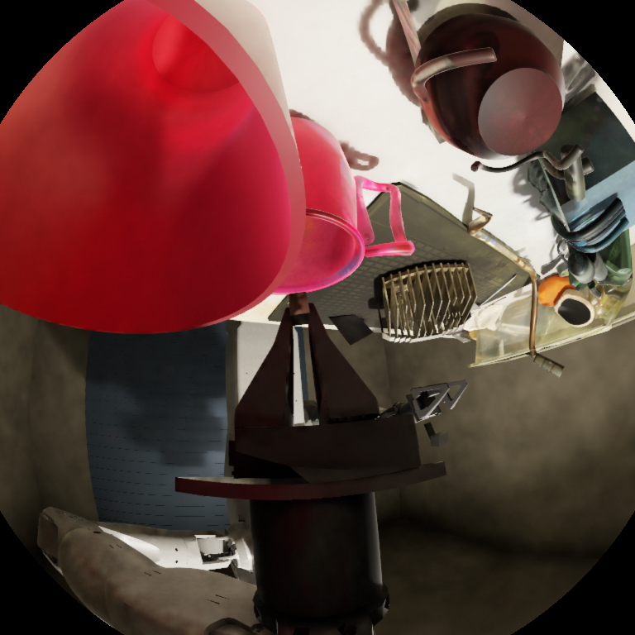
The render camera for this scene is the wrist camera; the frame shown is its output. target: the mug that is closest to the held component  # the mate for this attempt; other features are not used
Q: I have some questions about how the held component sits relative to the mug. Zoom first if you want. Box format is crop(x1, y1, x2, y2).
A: crop(160, 140, 410, 390)
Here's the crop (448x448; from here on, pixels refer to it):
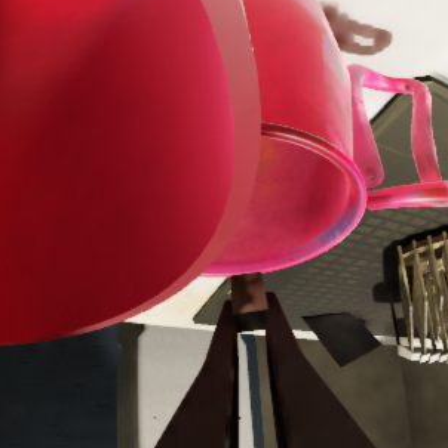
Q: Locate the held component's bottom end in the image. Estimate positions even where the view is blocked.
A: (246, 284)
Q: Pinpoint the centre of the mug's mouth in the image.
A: (228, 219)
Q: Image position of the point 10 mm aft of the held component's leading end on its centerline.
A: (248, 312)
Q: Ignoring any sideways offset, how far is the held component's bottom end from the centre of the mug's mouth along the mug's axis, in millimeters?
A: 22.4 mm
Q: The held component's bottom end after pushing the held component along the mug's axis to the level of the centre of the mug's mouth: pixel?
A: (242, 226)
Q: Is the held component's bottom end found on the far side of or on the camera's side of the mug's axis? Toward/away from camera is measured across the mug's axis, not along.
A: far side
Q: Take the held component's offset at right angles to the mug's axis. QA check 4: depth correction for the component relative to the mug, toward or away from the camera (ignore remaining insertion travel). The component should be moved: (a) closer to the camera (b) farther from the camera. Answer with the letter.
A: a
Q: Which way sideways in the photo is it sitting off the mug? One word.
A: right
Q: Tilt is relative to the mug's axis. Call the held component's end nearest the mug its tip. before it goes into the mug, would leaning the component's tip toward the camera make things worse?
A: no
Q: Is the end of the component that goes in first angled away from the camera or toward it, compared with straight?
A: away
